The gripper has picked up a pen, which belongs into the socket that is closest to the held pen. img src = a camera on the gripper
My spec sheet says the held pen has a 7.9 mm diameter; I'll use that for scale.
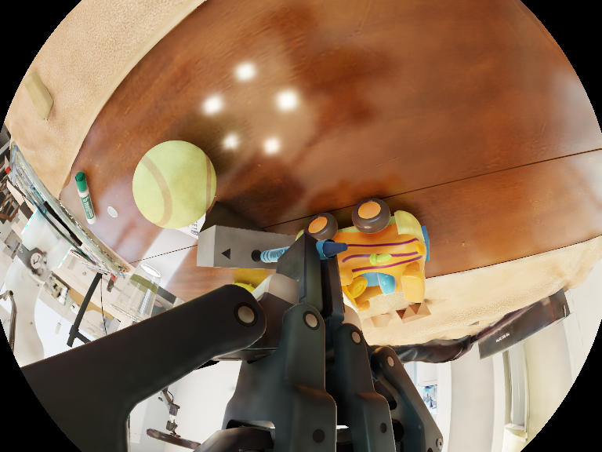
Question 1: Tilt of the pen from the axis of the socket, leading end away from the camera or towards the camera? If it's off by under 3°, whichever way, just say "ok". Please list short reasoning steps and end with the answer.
If it were straight, the pen would be seen about 31° from end-on
It's seen about 21° from end-on
Its tail end leans 31 - 21 = 10° towards the camera, so its leading end points away from the camera
Answer: Away

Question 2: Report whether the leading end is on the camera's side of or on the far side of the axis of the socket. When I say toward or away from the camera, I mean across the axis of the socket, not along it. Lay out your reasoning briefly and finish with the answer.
Leading end at [265, 256], socket at [256, 255]
Gap along the axis ≈ 3.5 mm
Pushed straight in, it lands at [262, 256]
Its miss has a component of 5.7 px away from the camera
Scale that way ≈ 1.24 px/mm
Offset = 5.7 / 1.24 = 4.6 mm
Answer: Far side
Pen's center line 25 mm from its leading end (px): [279, 255]
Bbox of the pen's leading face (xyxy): [259, 251, 270, 262]
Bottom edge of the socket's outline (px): [257, 261]
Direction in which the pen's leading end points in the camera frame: [-0.50, 0.17, 0.85]
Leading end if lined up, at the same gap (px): [259, 255]
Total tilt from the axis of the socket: 11°
